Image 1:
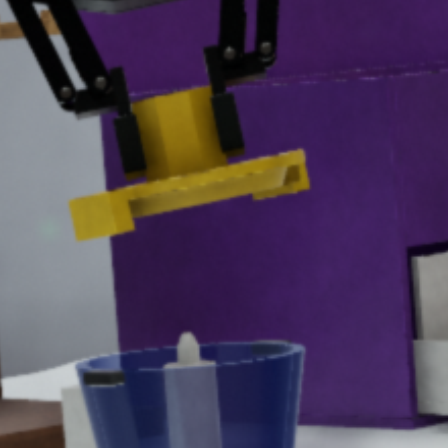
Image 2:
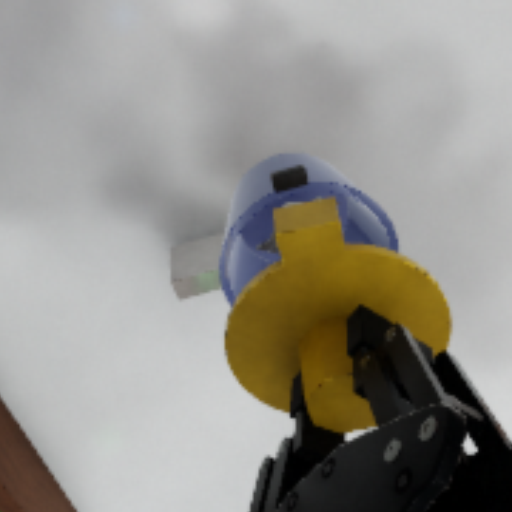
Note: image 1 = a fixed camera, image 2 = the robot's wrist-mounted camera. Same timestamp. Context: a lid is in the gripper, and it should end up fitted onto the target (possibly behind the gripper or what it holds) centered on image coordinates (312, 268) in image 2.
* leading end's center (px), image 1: [196, 214]
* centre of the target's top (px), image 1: [189, 355]
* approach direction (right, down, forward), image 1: [0.09, 0.99, 0.09]
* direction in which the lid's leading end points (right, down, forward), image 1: [0.21, 0.98, 0.04]
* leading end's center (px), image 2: [335, 319]
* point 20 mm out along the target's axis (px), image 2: [323, 298]
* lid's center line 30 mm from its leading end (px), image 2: [347, 388]
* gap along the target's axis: 41.1 mm
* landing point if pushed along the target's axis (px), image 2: [311, 253]
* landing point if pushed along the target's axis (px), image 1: [207, 353]
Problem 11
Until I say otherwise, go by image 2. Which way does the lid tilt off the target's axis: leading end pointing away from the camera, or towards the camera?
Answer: towards
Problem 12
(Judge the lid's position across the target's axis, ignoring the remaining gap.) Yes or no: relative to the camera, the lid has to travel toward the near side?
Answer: No
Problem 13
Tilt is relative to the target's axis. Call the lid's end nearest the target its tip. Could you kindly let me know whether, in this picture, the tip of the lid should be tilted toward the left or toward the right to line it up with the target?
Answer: The tip should be tilted toward the left.
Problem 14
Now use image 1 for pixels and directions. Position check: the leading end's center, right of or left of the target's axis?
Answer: right
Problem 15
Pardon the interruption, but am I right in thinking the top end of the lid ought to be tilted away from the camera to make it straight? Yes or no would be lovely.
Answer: No
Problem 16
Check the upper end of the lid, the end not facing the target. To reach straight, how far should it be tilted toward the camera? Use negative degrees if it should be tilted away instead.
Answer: 2°
